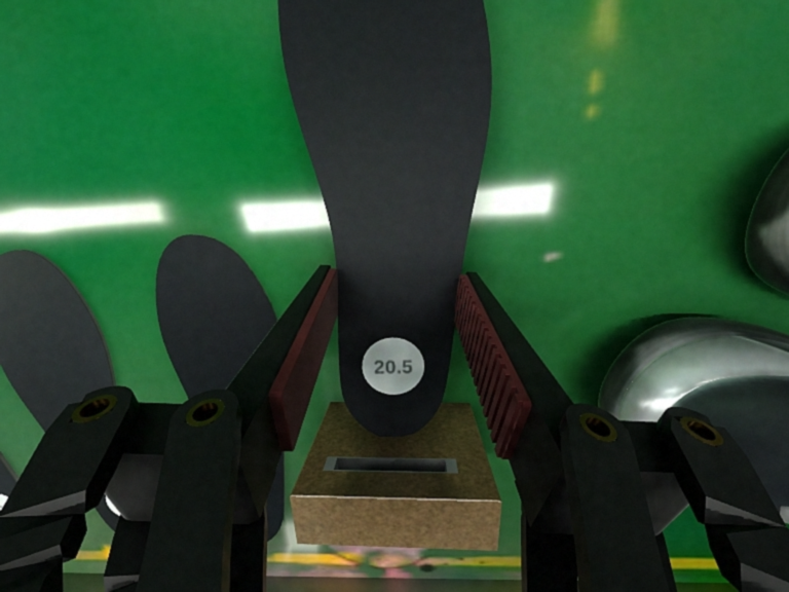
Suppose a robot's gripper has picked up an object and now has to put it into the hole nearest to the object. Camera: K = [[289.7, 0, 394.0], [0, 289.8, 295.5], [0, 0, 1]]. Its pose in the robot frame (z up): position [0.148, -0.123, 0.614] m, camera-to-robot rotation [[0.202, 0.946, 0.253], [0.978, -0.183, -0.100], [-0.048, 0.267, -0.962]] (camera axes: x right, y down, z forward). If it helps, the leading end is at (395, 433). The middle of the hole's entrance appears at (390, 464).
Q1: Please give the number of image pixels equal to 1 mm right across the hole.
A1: 2.1
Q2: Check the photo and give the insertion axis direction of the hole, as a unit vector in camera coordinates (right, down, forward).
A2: [0.03, 0.96, 0.27]
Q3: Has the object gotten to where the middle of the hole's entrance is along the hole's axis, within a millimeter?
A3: No
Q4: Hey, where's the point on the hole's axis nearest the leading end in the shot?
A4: (390, 458)
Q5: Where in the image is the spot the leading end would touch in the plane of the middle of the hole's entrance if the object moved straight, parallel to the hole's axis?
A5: (395, 439)
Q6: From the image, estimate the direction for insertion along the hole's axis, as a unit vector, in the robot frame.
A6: [0.98, -0.17, 0.00]
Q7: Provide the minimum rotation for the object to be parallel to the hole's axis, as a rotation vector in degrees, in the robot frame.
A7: [0, 0, -1]
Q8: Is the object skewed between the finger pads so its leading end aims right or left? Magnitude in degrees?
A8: 5° right
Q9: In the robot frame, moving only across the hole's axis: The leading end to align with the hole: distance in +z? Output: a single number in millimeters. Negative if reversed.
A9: 15.9
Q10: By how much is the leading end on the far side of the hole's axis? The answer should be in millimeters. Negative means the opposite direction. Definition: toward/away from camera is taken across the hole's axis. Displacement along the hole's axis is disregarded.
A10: 15.7
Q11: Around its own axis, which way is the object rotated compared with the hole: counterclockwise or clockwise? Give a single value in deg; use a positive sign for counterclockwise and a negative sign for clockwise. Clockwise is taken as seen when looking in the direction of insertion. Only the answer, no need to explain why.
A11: 3
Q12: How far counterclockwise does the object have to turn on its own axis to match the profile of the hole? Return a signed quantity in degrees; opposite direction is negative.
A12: -3
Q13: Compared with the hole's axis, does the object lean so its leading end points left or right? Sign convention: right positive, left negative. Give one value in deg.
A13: 1
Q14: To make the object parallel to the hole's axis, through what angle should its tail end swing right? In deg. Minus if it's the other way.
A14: 1
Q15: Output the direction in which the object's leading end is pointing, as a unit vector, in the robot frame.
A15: [0.99, -0.16, 0.00]
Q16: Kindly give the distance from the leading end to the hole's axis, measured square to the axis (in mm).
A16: 16.0
